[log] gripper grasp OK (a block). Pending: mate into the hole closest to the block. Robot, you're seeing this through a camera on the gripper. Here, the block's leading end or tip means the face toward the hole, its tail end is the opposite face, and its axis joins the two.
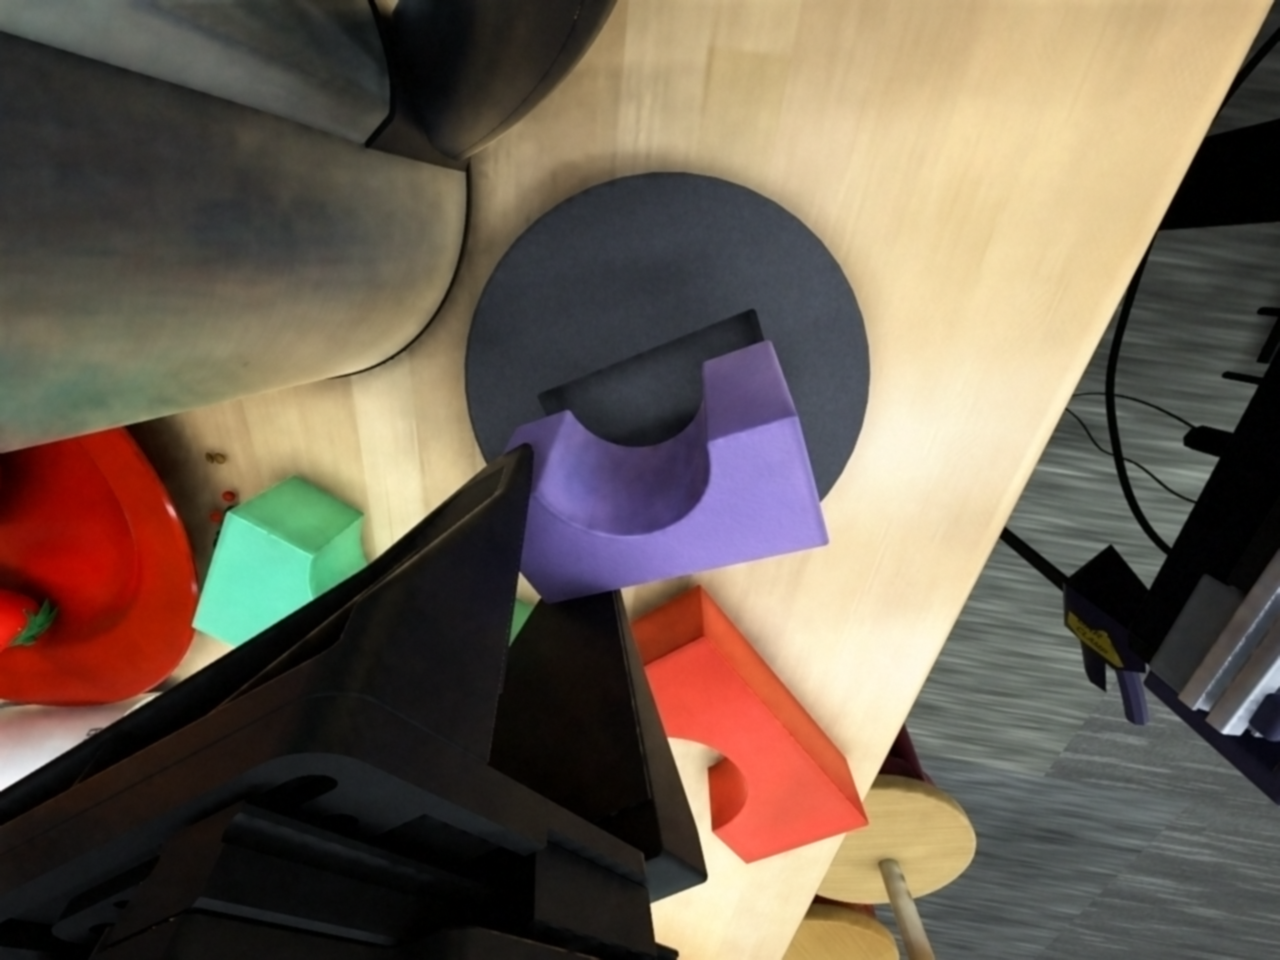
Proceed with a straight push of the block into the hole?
Not yet. Tilt the block's tail end 14 degrees toward the viewer, pivoting on its leading end. Then push it straight in.
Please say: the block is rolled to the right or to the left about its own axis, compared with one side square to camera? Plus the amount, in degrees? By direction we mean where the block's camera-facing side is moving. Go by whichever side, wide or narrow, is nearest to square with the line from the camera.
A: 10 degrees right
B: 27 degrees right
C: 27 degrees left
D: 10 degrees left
C
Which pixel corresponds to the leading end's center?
(656, 439)
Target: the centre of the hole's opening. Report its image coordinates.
(661, 408)
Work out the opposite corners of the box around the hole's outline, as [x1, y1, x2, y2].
[536, 307, 787, 491]
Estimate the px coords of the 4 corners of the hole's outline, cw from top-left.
(536, 394), (755, 307), (787, 422), (583, 491)
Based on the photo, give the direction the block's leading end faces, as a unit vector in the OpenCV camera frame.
[0.08, -0.62, 0.78]
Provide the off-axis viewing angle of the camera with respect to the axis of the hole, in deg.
16 degrees
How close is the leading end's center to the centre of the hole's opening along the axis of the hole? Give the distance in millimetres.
32.4 mm
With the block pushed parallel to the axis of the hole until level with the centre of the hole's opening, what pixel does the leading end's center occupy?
(659, 408)
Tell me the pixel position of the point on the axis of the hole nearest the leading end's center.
(658, 439)
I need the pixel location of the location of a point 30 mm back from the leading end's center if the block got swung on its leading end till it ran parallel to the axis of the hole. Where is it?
(651, 482)
